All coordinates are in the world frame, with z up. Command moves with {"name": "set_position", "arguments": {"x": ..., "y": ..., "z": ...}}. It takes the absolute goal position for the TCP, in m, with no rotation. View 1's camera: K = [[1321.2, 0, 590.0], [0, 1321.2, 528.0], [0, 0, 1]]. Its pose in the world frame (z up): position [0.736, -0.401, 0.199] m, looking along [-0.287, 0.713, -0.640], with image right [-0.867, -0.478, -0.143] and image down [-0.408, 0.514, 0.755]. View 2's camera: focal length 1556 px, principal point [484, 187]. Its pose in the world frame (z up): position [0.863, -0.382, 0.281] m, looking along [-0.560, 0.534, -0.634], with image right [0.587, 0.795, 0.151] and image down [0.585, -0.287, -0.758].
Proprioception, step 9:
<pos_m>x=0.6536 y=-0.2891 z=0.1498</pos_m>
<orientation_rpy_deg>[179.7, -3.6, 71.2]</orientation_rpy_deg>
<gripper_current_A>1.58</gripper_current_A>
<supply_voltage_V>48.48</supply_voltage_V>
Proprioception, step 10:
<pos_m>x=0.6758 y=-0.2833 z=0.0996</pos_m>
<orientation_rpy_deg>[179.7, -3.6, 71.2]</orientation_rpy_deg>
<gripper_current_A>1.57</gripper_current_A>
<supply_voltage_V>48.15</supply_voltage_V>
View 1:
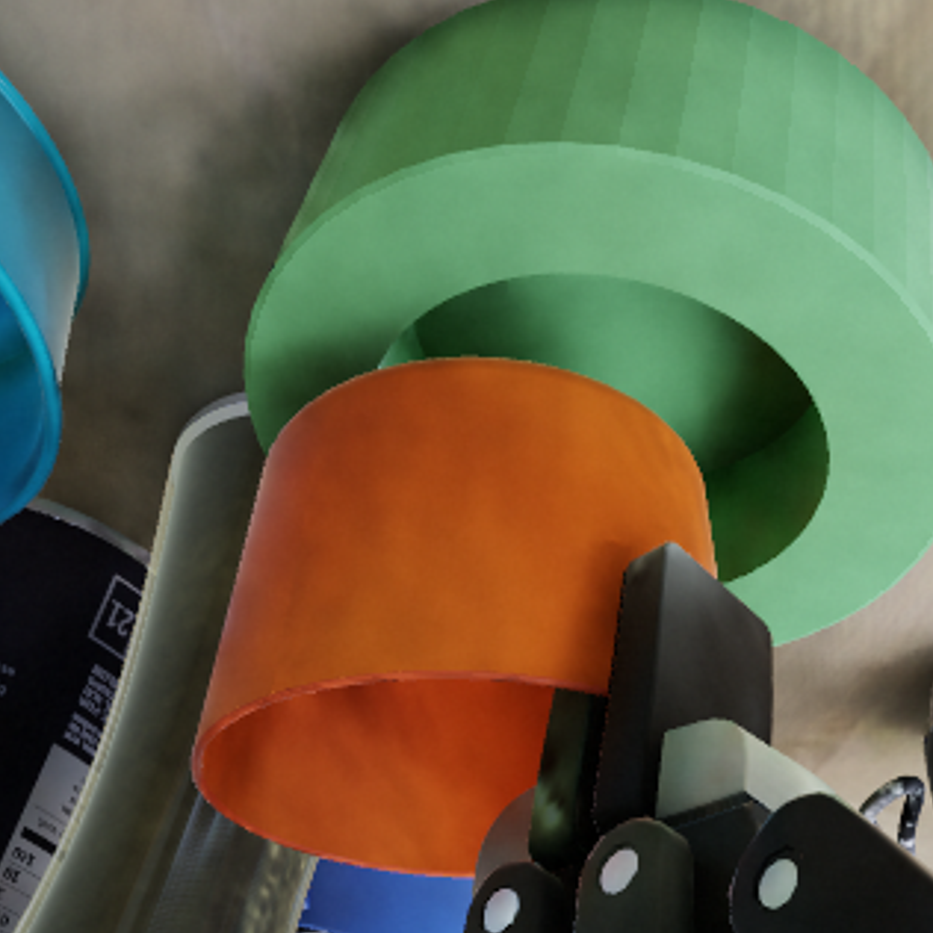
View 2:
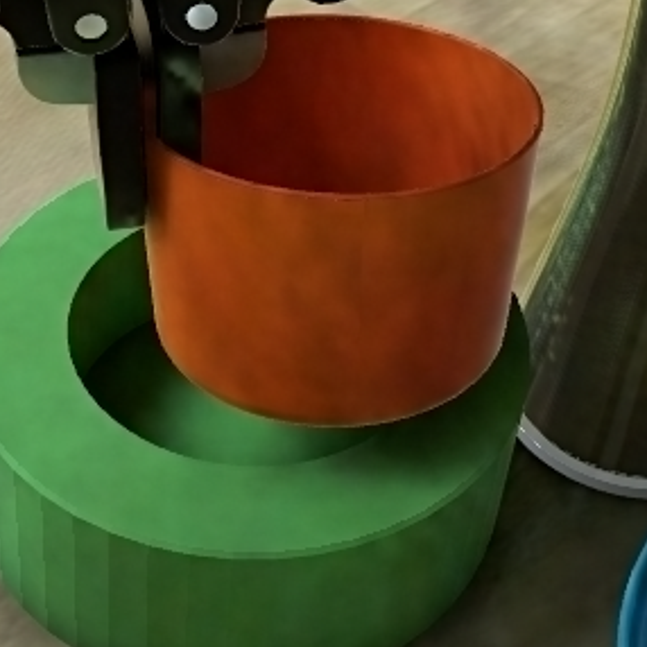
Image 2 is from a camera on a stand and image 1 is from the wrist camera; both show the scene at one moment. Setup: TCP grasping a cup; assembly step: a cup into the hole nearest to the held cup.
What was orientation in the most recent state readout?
[179.7, -3.6, 71.2]

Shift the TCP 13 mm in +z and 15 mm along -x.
{"name": "set_position", "arguments": {"x": 0.6608, "y": -0.2833, "z": 0.1126}}

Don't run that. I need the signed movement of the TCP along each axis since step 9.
x=0.0222 y=0.0058 z=-0.0502
